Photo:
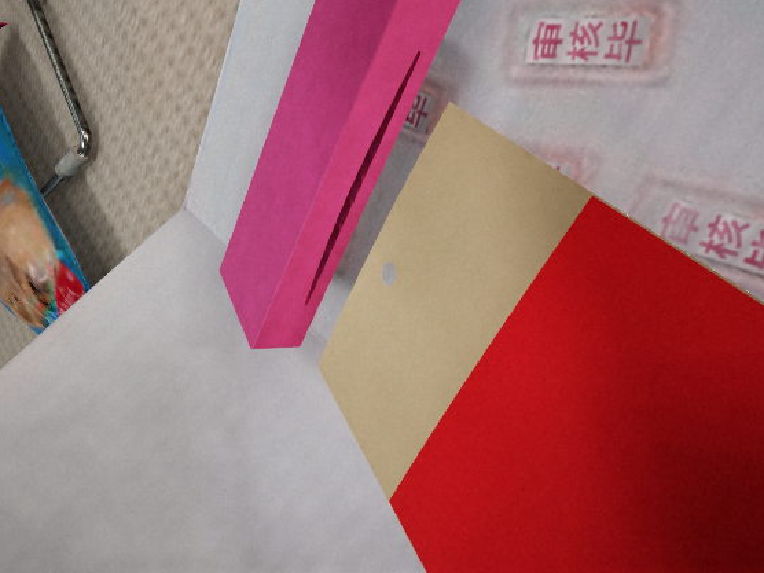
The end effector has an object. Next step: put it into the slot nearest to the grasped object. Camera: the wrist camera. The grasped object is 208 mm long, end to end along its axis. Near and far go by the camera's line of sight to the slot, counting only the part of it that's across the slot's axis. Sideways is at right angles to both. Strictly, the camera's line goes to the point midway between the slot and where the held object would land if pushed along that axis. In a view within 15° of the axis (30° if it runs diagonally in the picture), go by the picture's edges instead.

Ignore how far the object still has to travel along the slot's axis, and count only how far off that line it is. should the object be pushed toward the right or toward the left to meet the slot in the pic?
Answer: toward the right
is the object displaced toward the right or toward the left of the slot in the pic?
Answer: toward the left
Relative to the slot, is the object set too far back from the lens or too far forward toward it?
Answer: Too far back from the lens, 1 mm.
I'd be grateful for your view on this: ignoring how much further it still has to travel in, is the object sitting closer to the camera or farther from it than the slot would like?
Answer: farther
